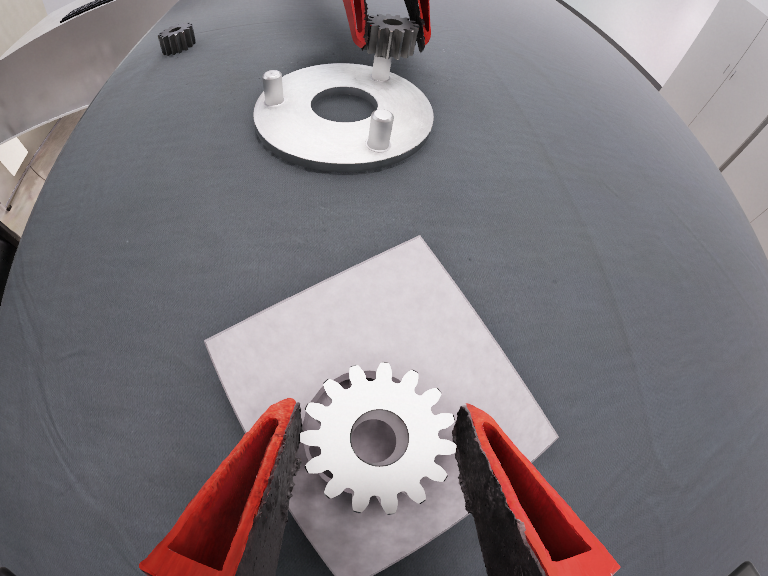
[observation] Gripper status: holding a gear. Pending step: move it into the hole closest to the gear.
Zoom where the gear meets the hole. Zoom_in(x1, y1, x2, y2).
zoom_in(230, 306, 500, 576)
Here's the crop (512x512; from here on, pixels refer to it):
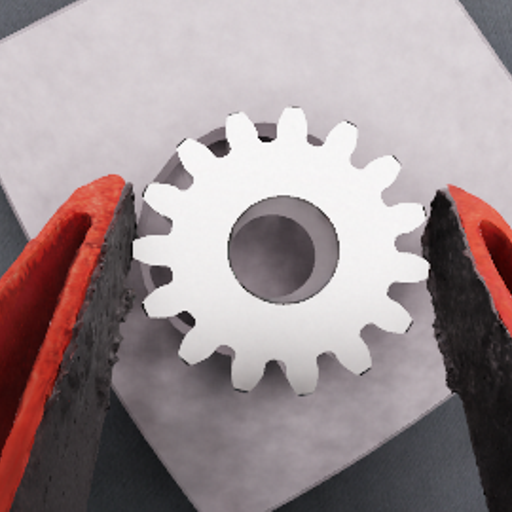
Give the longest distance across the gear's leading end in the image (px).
238 px
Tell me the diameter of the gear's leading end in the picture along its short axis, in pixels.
228 px
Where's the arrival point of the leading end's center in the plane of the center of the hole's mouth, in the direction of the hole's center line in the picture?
(269, 255)
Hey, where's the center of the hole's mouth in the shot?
(259, 240)
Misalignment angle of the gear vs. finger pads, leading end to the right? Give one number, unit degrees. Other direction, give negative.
-1
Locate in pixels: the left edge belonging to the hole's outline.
(135, 235)
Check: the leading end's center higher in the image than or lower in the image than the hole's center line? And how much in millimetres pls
Lower, 2.9 mm
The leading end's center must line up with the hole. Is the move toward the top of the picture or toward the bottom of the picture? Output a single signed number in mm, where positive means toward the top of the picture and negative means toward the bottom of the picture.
2.9
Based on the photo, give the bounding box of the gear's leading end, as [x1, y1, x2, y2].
[152, 142, 390, 371]
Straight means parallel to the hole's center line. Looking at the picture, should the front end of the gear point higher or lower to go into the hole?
higher
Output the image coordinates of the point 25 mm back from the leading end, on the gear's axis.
(283, 250)
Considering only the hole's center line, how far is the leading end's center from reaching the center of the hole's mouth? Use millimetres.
Unclear from nearly end-on: probably 0 to 8 mm. A look from the side would settle it.
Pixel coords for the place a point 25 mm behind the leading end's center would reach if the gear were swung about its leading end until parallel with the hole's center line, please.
(290, 257)
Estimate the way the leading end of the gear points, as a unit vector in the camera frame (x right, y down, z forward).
[-0.09, 0.46, 0.88]
